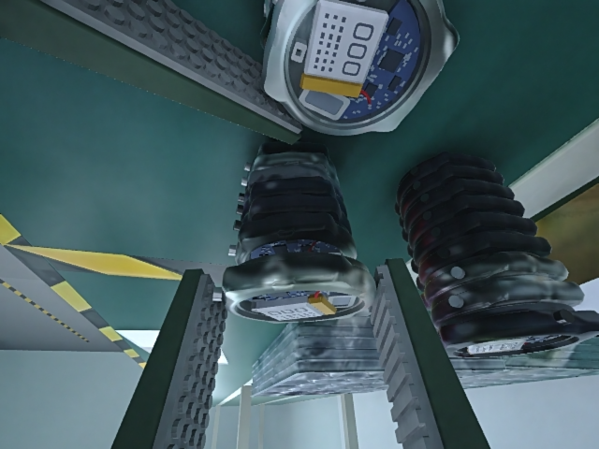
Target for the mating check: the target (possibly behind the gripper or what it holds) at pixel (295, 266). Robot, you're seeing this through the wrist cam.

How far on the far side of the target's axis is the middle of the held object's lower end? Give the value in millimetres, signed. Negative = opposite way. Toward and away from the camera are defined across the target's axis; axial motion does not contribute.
-13.7

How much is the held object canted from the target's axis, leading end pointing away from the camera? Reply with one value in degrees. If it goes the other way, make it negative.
-5

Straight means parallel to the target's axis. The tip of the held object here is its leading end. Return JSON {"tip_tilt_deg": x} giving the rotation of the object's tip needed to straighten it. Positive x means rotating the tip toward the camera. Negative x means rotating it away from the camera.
{"tip_tilt_deg": -5}

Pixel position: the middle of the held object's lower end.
(298, 278)

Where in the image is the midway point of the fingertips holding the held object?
(295, 289)

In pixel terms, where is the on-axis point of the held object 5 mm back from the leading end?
(299, 294)

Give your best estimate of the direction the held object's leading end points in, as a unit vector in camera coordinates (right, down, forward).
[-0.04, -0.87, 0.50]

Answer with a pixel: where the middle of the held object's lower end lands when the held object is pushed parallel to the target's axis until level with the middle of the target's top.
(297, 247)
